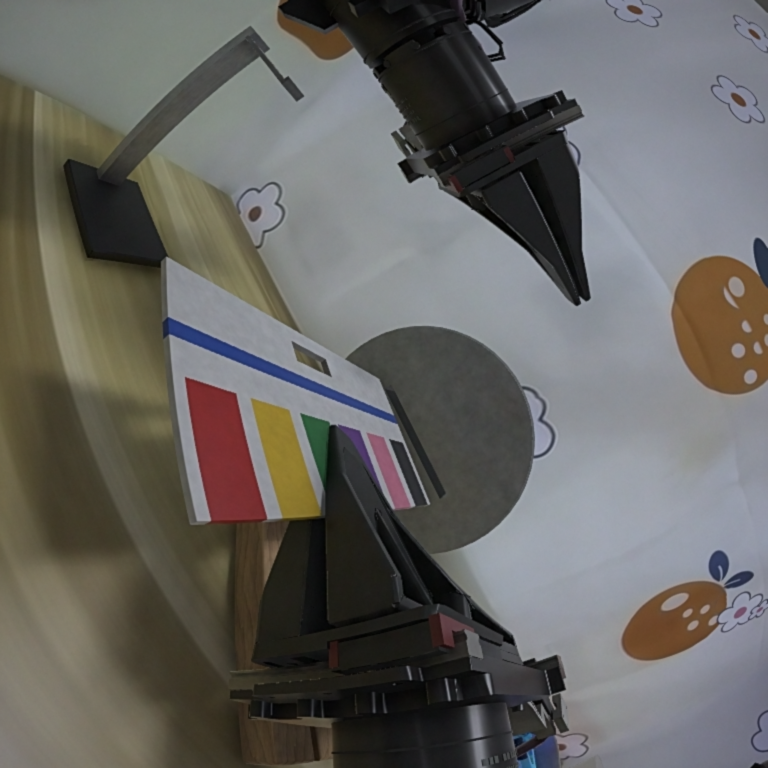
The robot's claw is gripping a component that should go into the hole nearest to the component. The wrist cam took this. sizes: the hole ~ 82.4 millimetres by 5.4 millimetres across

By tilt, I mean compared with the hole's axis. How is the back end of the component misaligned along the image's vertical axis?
Tilted up
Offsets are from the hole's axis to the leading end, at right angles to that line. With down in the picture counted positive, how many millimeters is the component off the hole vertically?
-2.4 mm
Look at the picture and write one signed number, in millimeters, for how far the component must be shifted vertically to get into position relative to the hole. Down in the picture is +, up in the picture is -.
+2.4 mm
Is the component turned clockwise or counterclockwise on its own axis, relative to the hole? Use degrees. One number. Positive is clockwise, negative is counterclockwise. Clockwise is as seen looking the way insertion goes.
1
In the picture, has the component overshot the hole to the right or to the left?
It has overshot to the right.
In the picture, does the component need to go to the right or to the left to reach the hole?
It needs to go to the left.
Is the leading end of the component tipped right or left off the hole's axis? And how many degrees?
6 degrees right
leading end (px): [401, 439]
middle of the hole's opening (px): [415, 441]
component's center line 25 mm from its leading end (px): [382, 434]
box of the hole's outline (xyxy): [384, 384, 447, 499]
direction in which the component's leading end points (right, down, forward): [0.42, 0.24, 0.88]
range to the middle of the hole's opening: 26.0 cm
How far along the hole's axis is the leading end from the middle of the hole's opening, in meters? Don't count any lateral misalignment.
Hard to tell at this size: about 0.0310 to 0.0580 m. A closer look would help.
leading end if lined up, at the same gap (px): [398, 443]
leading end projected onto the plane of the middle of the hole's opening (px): [417, 437]
